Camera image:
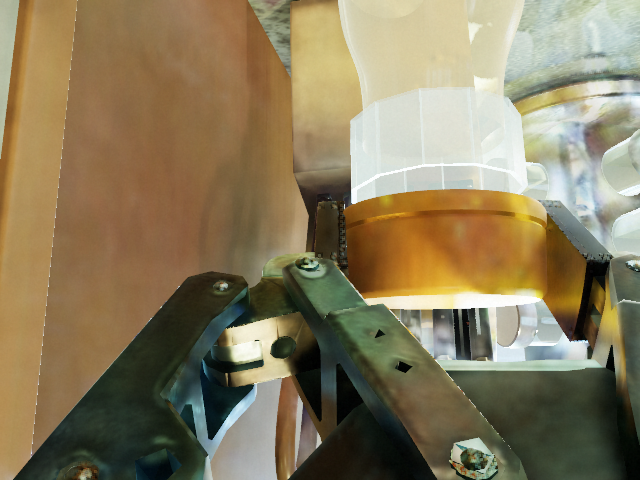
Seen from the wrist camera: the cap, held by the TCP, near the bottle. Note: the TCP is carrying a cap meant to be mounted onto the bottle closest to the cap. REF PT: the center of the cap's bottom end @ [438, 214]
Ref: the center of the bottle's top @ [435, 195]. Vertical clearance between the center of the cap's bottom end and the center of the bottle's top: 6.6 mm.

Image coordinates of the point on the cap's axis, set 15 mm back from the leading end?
[440, 270]
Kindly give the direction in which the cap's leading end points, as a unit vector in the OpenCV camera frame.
[0.01, -0.98, 0.19]
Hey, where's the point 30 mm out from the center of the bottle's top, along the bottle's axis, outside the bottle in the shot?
[443, 303]
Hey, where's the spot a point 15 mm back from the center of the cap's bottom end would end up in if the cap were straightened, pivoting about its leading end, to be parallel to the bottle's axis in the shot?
[442, 269]
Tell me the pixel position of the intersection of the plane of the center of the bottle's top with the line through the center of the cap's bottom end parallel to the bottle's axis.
[437, 191]
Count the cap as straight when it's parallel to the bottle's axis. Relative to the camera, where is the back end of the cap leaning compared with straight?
Away from the camera
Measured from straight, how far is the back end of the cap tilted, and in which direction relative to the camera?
3°, away from the camera
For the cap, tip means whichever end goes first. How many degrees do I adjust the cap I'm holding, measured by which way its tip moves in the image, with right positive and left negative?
-2°
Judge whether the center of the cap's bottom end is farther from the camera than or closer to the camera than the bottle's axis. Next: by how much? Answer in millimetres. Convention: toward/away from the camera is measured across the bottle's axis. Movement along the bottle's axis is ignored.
3.3 mm closer
